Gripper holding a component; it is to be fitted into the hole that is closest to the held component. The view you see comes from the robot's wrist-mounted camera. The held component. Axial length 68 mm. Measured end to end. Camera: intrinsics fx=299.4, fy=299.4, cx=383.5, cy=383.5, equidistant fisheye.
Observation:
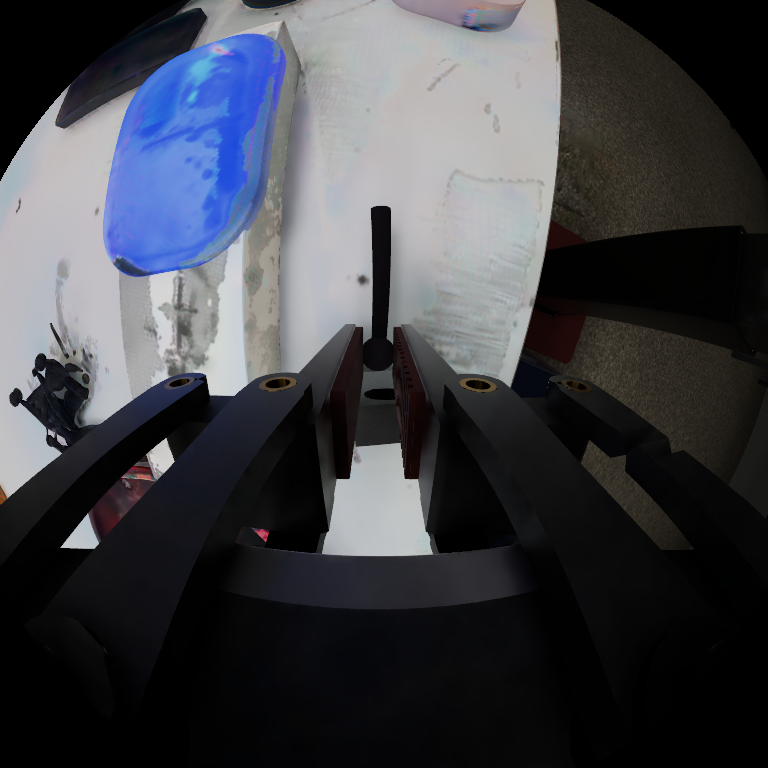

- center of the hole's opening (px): (386, 393)
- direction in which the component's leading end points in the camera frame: [-0.01, 0.95, 0.31]
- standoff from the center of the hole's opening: 9 mm
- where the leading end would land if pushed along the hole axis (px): (378, 392)
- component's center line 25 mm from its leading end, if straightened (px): (377, 311)
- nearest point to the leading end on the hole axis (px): (386, 372)

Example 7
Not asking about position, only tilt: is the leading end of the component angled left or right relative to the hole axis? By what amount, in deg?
1 degree left

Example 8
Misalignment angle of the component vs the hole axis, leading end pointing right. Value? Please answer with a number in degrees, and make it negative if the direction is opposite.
-1
